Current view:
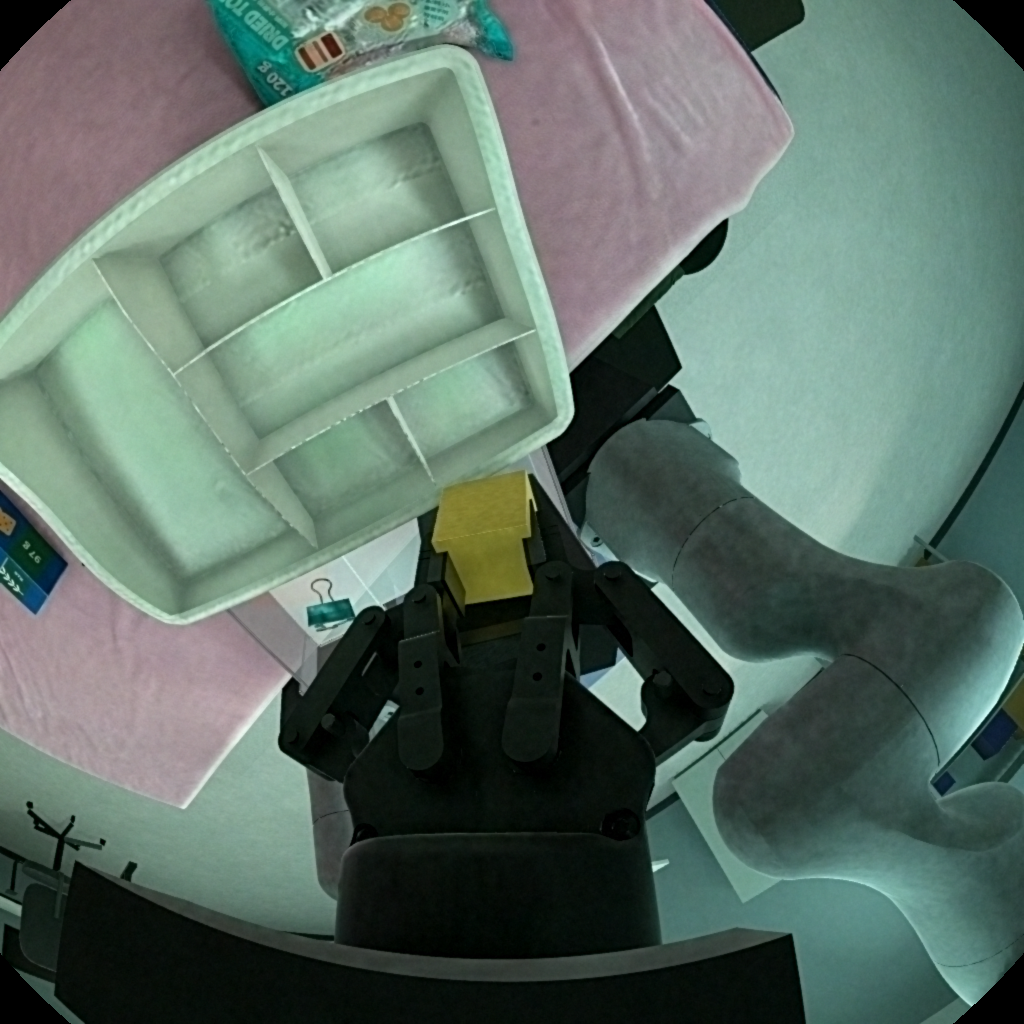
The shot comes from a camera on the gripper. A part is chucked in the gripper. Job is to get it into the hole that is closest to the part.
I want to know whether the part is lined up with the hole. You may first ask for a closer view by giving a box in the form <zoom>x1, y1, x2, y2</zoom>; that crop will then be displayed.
<zoom>380, 470, 640, 730</zoom>
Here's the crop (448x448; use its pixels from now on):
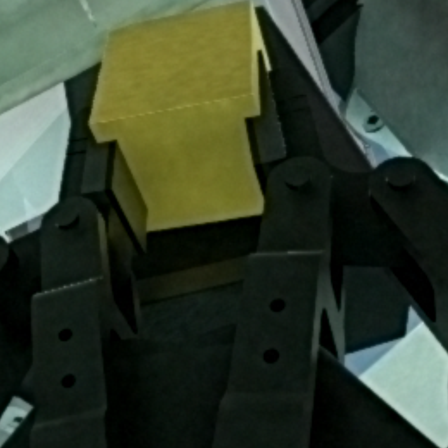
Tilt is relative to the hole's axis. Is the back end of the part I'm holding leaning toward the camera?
Yes.
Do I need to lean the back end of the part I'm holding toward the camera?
No.
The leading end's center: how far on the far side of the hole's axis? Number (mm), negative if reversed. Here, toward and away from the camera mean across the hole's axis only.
3.6
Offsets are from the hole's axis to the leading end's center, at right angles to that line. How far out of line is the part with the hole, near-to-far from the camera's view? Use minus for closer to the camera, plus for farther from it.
+3.6 mm
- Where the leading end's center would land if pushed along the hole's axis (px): (217, 201)
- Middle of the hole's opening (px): (193, 213)
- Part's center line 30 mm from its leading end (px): (180, 75)
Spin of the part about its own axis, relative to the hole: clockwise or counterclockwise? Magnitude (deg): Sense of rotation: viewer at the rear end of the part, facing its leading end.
Clockwise, 17 deg
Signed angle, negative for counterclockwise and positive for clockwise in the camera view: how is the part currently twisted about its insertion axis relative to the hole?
17°
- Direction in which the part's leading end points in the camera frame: [0.24, 0.77, 0.59]
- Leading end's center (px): (214, 168)
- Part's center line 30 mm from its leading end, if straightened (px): (205, 65)
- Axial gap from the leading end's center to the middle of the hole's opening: 10.9 mm
